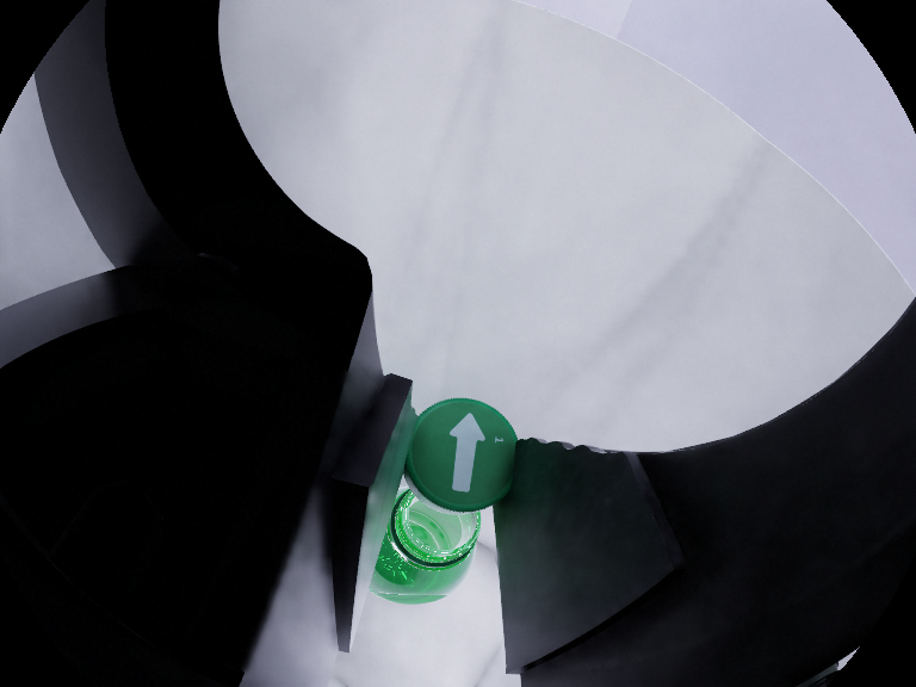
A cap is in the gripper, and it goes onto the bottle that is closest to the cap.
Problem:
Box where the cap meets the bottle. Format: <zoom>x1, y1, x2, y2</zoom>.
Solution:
<zoom>370, 360, 630, 620</zoom>
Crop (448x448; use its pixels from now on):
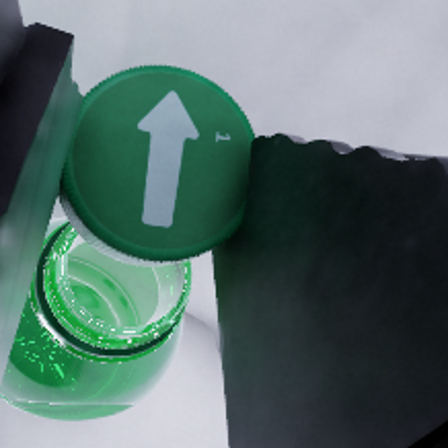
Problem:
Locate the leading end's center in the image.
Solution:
[148, 174]
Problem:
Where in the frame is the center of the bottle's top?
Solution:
[126, 269]
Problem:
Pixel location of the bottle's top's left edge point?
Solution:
[57, 263]
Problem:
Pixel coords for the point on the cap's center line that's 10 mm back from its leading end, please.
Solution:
[161, 162]
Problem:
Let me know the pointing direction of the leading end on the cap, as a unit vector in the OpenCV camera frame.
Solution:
[-0.19, 0.49, 0.85]
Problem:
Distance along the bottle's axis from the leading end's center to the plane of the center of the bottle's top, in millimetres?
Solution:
18.8 mm
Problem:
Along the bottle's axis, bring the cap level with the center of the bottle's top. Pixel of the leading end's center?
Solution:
[123, 210]
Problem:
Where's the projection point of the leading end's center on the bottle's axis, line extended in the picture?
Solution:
[154, 242]
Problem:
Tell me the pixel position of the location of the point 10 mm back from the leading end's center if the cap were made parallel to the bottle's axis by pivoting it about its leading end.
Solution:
[166, 149]
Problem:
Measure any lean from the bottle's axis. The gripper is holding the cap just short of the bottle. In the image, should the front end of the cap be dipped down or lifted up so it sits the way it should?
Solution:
down
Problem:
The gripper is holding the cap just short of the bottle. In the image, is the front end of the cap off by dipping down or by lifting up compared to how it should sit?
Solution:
up
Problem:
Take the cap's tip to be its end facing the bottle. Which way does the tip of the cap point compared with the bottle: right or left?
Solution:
Right
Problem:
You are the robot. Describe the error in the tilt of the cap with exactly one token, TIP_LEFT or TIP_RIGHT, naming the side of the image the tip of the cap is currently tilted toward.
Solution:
TIP_RIGHT
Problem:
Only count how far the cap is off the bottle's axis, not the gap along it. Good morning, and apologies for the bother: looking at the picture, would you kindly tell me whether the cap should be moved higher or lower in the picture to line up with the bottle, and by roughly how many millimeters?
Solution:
Lower, by 11.5 mm
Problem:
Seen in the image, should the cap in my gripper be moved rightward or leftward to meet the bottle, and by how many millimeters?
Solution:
Rightward, 0.9 mm
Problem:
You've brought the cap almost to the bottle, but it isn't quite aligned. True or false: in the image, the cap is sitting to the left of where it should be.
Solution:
True
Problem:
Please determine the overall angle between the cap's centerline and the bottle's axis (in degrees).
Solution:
12
